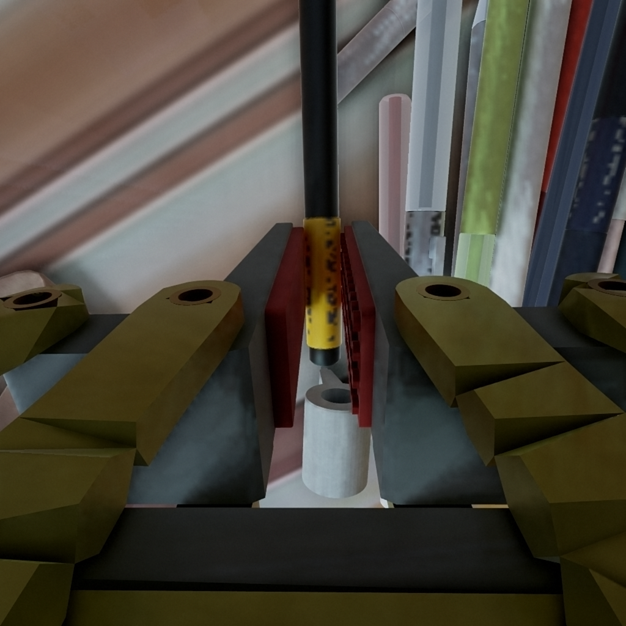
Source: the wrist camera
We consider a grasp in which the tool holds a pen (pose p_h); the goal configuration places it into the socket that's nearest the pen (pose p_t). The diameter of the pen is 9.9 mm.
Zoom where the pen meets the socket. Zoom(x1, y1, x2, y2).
zoom(250, 220, 470, 440)
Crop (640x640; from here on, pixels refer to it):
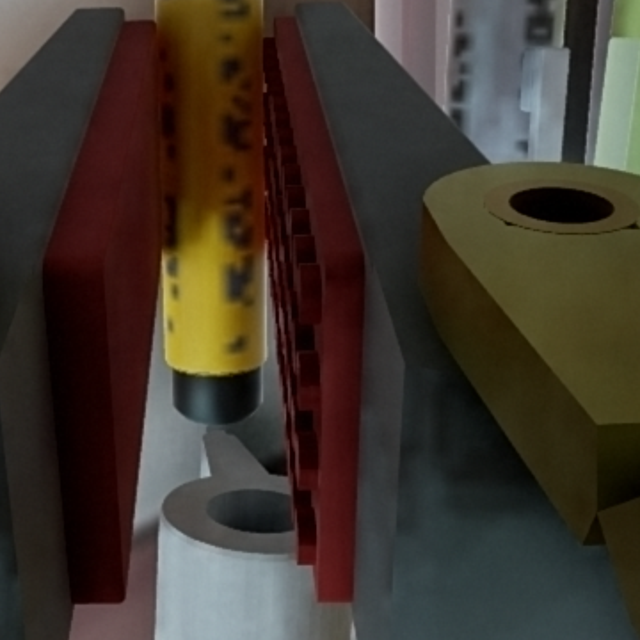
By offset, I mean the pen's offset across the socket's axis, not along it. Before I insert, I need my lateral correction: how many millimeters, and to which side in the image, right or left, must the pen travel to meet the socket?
5 mm, right
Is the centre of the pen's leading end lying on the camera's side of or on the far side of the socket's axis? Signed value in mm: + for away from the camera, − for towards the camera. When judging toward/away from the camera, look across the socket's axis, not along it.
0
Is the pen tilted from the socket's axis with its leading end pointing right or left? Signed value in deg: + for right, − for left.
4
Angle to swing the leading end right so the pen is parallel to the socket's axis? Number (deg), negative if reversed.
-4
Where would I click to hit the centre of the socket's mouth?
[259, 510]
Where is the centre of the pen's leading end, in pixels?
[217, 412]
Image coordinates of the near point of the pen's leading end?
[215, 428]
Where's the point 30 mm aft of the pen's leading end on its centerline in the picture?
[210, 109]
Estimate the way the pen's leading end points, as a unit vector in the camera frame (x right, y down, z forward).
[0.03, 0.98, 0.21]
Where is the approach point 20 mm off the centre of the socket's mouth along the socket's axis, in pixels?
[269, 317]
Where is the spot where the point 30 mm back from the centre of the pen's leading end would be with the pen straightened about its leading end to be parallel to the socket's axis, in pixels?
[231, 109]
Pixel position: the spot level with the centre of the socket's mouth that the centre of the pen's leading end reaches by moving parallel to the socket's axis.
[212, 505]
